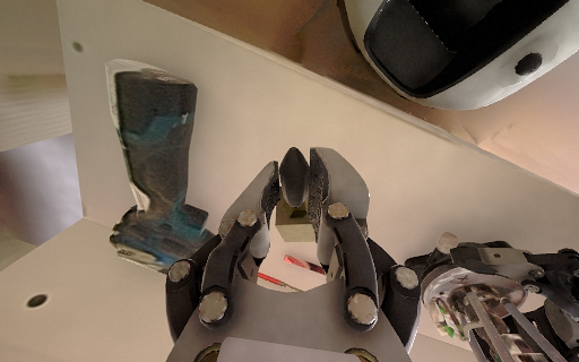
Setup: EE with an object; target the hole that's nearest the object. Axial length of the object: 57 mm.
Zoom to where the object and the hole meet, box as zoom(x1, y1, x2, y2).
zoom(230, 130, 350, 250)
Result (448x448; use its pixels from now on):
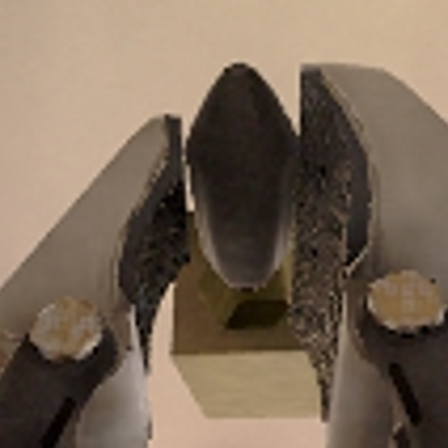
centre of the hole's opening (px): [248, 284]
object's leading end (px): [247, 281]
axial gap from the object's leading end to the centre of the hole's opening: 0.0027 m
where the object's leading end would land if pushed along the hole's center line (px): [248, 286]
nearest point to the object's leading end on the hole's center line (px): [246, 279]
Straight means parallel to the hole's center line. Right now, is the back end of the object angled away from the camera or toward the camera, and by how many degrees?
Away from the camera, 8.0 degrees
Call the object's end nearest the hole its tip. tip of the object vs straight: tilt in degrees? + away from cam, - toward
-8.0°
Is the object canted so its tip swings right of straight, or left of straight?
Left
